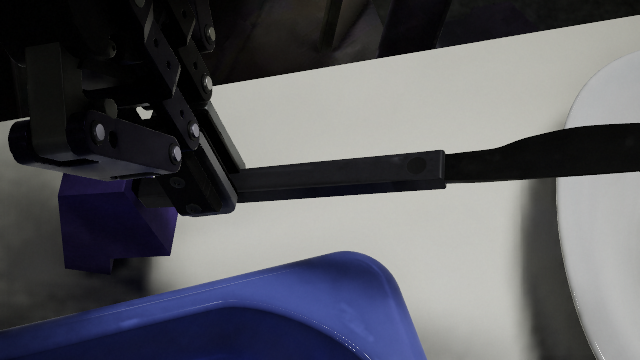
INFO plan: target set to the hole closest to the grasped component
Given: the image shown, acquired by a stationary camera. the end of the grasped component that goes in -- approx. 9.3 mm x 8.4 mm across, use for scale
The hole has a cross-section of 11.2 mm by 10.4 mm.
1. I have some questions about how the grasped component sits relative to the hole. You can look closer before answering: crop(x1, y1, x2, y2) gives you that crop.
crop(90, 140, 190, 240)
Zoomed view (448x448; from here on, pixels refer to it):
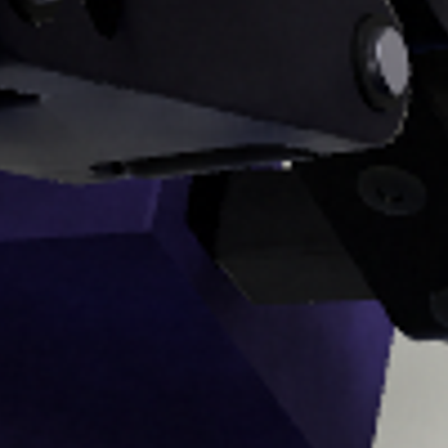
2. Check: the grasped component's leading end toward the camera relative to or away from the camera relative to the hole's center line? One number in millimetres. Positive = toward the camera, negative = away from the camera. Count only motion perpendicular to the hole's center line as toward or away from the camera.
3.5
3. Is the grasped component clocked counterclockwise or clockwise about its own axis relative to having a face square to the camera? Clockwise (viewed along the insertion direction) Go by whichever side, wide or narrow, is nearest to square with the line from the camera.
Clockwise
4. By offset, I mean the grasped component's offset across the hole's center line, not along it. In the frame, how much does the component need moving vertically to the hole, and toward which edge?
3.7 mm, toward the top edge
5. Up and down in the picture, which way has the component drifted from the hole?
Down
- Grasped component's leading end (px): (238, 238)
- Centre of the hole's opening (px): (218, 195)
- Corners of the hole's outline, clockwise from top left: (206, 104), (254, 171), (230, 286), (182, 219)
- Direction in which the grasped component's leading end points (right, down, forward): [-0.96, 0.08, 0.28]
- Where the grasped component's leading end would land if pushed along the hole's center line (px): (204, 240)
